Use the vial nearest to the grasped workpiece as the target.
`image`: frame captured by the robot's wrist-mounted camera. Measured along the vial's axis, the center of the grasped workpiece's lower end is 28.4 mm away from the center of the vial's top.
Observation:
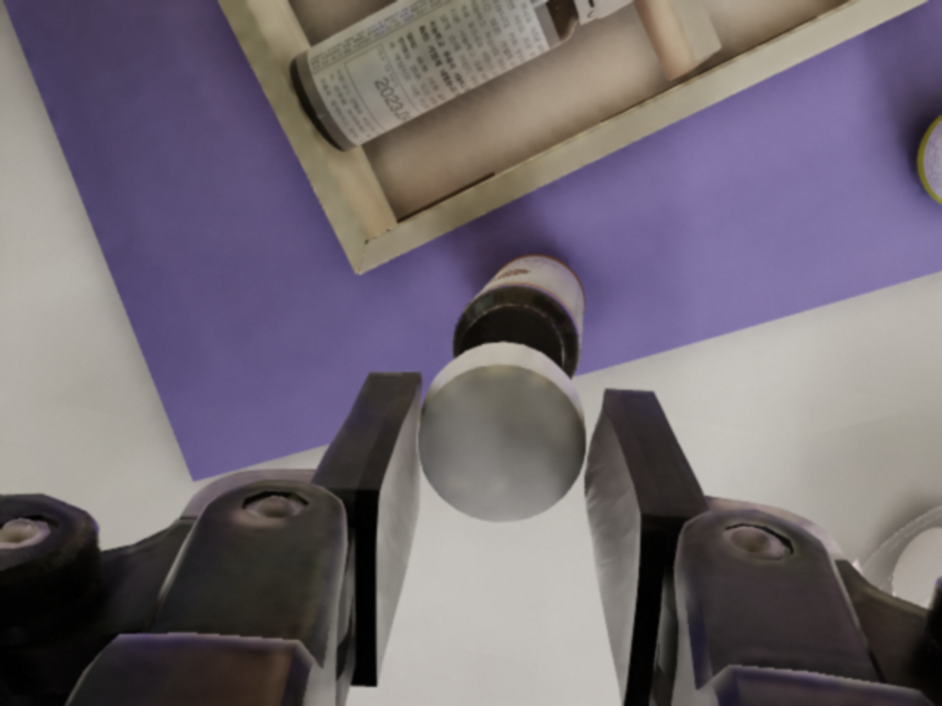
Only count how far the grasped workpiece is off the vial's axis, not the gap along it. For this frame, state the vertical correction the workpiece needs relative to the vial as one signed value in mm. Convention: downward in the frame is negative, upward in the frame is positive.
+0.9 mm

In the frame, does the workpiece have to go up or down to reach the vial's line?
It has to go up in the frame.

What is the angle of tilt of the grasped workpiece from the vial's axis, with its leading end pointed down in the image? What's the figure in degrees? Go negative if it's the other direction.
-1

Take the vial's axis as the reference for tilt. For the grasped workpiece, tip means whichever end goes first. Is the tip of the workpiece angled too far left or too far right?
Too far left

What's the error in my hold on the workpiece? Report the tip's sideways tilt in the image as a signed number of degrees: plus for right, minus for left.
-5°

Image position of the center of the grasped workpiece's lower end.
(502, 413)

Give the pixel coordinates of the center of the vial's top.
(509, 360)

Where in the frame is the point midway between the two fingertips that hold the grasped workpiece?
(500, 446)

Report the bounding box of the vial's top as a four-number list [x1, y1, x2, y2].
[458, 310, 561, 410]

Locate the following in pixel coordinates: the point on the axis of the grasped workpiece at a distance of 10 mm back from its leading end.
(501, 436)

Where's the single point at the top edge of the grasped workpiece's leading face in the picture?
(503, 341)

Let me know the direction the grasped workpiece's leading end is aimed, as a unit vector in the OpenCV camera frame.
[0.06, -0.23, 0.97]

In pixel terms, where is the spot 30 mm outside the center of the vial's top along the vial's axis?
(488, 409)

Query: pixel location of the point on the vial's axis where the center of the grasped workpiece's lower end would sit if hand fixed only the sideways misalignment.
(490, 406)

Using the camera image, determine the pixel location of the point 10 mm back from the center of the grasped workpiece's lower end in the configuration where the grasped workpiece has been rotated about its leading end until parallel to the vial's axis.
(494, 435)

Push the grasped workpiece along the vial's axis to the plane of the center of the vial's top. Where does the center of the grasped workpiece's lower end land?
(520, 366)
